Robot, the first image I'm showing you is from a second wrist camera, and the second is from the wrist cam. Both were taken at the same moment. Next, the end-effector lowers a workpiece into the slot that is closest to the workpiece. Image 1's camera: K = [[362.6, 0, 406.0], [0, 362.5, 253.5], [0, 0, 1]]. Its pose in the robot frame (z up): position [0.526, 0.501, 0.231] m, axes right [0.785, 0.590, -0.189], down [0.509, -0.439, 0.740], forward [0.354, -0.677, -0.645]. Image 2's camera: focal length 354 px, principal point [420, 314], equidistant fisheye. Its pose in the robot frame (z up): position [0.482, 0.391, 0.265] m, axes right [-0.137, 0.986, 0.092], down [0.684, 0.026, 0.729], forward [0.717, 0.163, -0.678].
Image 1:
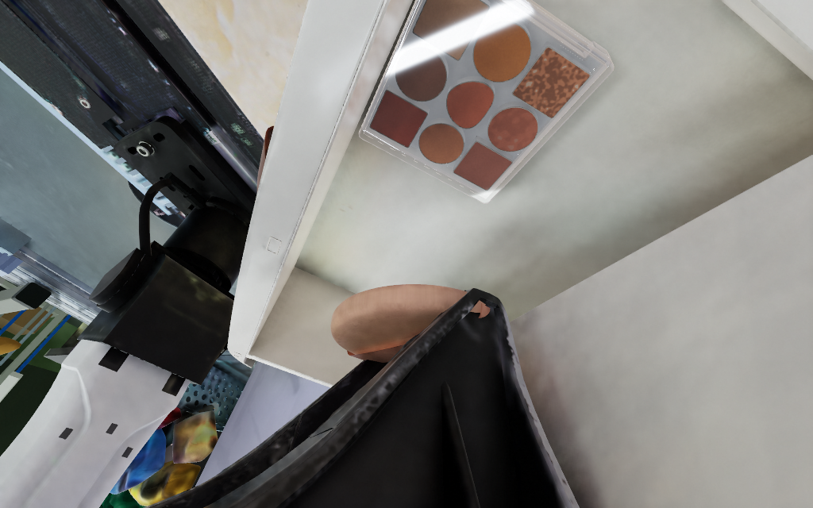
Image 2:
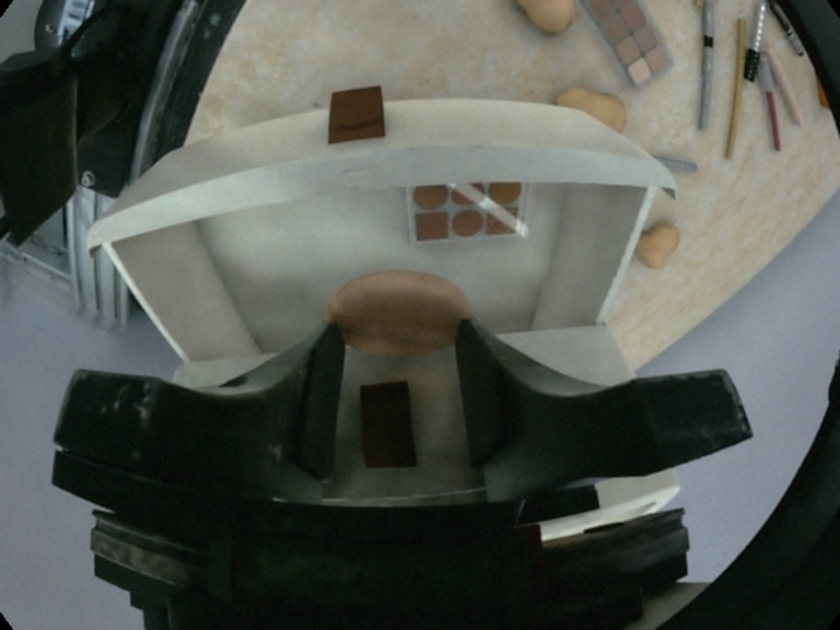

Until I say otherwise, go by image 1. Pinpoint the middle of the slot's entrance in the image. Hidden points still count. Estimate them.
[393, 297]

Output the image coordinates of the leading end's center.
[416, 318]

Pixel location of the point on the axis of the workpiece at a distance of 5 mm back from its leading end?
[416, 332]

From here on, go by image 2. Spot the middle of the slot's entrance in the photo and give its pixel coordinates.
[374, 282]

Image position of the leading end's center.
[399, 310]

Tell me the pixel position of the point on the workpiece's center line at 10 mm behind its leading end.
[399, 331]

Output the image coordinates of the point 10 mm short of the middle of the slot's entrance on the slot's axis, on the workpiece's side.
[374, 298]

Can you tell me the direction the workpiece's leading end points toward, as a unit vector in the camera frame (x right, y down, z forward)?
[-0.04, -0.86, 0.51]

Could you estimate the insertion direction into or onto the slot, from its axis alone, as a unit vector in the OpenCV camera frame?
[-0.09, -0.73, 0.68]

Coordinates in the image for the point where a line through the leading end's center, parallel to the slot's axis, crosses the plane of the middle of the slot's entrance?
[398, 292]

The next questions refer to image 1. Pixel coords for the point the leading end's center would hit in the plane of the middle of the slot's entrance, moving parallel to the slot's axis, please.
[421, 294]

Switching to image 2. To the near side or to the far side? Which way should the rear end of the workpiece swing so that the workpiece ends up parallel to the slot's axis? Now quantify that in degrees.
12 degrees to the near side

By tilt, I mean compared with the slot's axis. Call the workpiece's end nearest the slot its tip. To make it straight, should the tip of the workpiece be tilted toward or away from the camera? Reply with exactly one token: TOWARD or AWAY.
AWAY

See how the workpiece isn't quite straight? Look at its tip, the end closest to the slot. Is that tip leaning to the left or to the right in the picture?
Right

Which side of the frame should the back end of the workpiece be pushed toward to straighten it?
Right

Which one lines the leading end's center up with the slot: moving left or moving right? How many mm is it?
9.9 mm left

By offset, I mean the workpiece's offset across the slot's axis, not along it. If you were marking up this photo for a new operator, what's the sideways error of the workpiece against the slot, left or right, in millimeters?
Right, 9.9 mm

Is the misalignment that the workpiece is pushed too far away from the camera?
Yes
